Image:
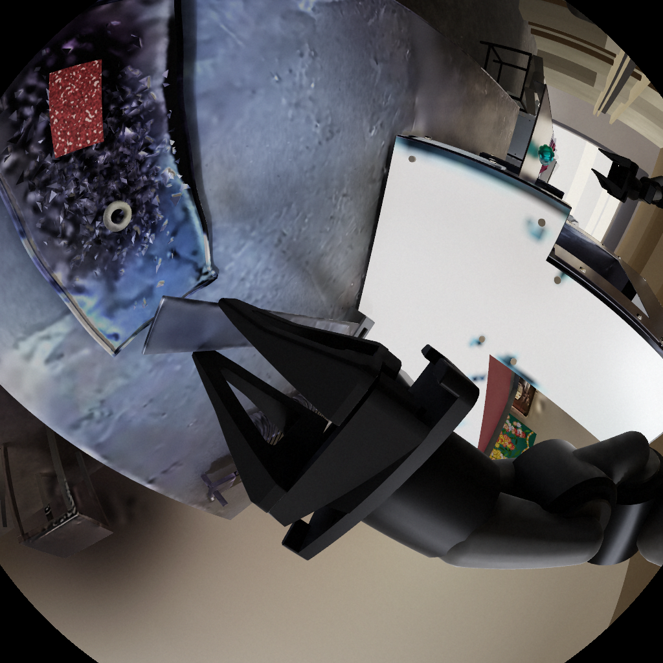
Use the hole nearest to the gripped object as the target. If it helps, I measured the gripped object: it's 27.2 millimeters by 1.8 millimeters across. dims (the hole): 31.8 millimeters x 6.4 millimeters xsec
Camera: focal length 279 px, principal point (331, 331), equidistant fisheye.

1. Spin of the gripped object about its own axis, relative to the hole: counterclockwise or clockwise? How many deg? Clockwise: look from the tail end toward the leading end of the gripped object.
1° clockwise

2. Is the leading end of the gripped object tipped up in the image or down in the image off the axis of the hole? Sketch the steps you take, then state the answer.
Leading end at (353, 332)
50 mm back along its center line: (343, 331)
If it were straight, that would be at (355, 339)
The difference has a component of 6.8 px up in the image
At about 0.84 px/mm, that's 6.8 / 0.84 = 8.1 mm
Its tail end leans asin(8.1 / 50) = 9° that way, so its leading end points down in the image
Answer: Down

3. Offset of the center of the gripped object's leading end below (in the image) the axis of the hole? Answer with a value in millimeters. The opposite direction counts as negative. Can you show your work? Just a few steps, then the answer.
Leading end at (353, 332), hole at (359, 337)
Gap along the axis ≈ 4.8 mm
Pushed straight in, it lands at (353, 331)
Its miss has a component of 6.4 px up in the image
Scale that way ≈ 0.72 px/mm
Offset = 6.4 / 0.72 = 8.9 mm
Answer: -8.9

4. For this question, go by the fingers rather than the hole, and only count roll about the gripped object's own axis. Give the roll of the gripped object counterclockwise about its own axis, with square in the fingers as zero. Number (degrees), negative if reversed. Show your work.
Across its leading end, its midline runs from (348, 340) to (359, 324)
Square in the fingers, that would run from (348, 339) to (359, 324)
So it's rolled about 1° counterclockwise
Answer: 1

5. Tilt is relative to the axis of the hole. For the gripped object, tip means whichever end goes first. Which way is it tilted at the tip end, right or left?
right
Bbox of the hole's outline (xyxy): [351, 327, 368, 348]
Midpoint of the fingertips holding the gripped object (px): (212, 326)
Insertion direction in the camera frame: [0.05, -0.16, 0.99]
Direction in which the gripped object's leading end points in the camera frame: [0.33, 0.01, 0.94]
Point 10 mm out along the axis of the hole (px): (360, 339)
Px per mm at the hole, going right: 0.7
